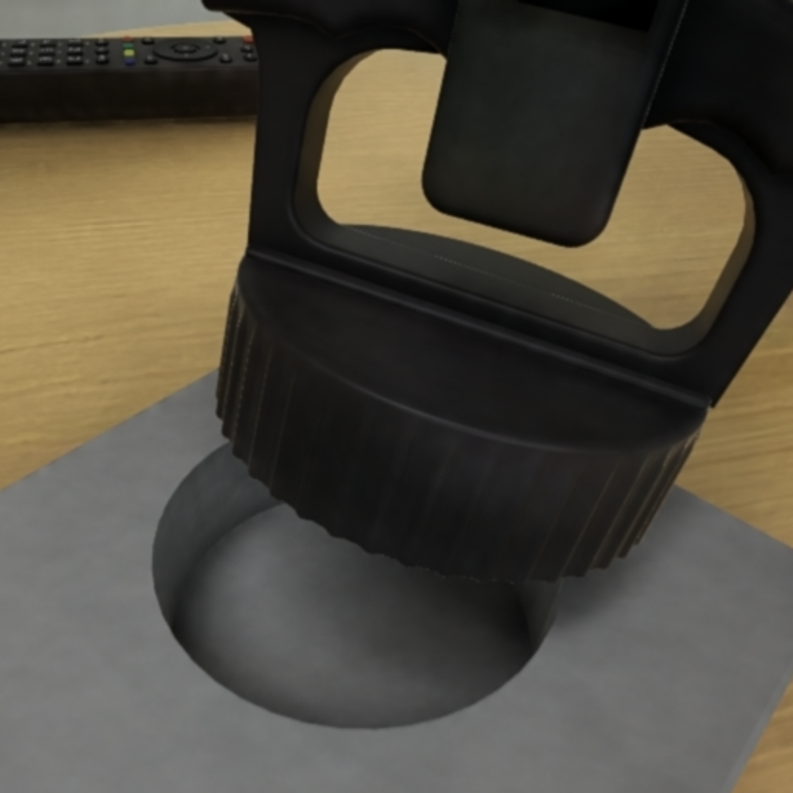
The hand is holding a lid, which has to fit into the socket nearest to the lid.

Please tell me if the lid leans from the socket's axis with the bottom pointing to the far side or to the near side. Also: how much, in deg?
near side, 11 deg
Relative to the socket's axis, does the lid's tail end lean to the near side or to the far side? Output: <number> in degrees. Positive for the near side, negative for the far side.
-11
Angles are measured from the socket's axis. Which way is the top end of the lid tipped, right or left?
It's tipped right.
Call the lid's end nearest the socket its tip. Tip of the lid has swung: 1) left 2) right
1
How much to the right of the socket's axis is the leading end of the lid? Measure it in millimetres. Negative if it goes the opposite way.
10
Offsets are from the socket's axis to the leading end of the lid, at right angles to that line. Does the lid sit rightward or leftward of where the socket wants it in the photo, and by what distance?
Rightward, 10 mm
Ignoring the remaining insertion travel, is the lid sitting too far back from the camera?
Yes.
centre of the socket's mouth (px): (360, 541)
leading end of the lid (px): (436, 433)
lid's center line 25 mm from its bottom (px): (487, 283)
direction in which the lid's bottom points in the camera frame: [-0.23, 0.79, 0.57]
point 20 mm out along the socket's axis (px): (367, 459)
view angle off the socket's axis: 40 deg
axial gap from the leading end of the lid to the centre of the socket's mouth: 24 mm
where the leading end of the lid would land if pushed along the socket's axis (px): (420, 531)
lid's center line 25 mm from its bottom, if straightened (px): (460, 293)
